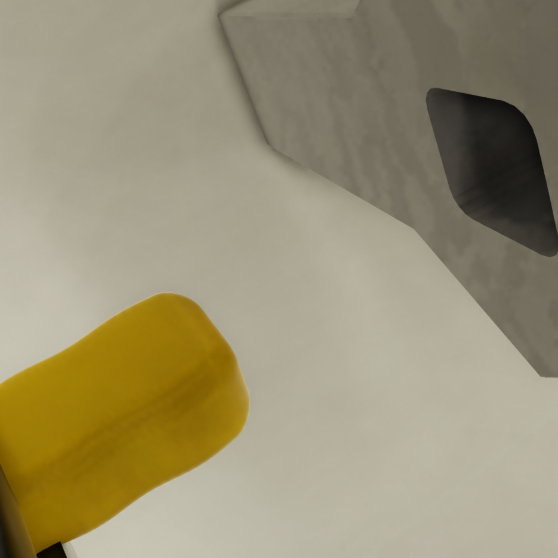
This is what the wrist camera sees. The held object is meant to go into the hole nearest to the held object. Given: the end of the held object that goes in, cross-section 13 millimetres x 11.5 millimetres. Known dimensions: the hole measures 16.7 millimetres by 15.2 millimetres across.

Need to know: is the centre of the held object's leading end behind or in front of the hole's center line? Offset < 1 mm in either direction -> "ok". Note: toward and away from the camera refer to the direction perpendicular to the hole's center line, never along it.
ok
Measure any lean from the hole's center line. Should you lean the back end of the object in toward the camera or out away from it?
away
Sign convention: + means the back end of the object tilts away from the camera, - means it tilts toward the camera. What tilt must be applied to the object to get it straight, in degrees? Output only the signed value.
+4
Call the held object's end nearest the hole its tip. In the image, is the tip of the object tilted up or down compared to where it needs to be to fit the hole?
up
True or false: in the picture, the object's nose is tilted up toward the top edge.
True
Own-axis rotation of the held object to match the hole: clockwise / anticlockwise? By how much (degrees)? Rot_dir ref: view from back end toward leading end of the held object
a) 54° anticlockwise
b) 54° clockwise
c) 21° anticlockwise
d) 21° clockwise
c
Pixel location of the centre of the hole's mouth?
(487, 169)
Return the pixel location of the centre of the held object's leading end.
(225, 346)
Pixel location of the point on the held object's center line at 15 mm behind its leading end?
(81, 431)
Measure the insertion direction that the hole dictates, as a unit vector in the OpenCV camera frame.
[0.89, -0.46, 0.04]
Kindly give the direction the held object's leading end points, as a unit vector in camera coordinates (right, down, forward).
[0.86, -0.50, 0.11]
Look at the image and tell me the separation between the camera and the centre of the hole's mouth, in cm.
7.6 cm
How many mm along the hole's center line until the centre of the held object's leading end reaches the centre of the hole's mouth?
29.4 mm
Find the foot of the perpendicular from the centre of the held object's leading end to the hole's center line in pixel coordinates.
(207, 313)
